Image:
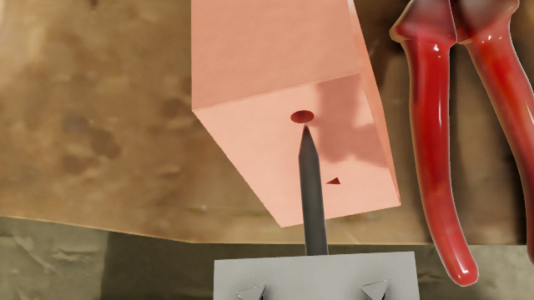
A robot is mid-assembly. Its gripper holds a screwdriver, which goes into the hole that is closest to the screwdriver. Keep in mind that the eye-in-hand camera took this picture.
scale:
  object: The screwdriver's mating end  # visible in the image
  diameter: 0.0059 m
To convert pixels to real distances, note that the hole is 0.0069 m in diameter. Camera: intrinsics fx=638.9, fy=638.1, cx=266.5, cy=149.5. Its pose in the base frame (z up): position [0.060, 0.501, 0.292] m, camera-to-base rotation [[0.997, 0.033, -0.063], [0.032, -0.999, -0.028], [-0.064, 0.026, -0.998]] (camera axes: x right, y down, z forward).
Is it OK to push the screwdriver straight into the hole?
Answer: Not yet. Swing the screwdriver's back end 10 deg toward the camera, pivoting on its leading end. Move the screwdriver 0.7 mm left. Then guide it straight in.

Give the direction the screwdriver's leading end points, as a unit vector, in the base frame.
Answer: [-0.12, 0.92, -0.37]

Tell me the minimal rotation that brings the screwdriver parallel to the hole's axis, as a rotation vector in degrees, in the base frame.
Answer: [-10, -1, 1]

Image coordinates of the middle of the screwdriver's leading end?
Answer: [304, 118]

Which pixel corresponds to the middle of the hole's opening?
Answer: [302, 116]

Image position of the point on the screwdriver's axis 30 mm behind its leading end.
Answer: [314, 218]

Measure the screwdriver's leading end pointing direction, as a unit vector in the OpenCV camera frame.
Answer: [-0.07, -0.93, 0.35]

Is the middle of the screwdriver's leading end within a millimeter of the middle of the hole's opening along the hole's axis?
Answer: Yes

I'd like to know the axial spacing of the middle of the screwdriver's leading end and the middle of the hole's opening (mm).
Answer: 0.4 mm

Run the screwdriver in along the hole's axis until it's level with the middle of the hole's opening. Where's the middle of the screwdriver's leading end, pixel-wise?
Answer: [304, 117]
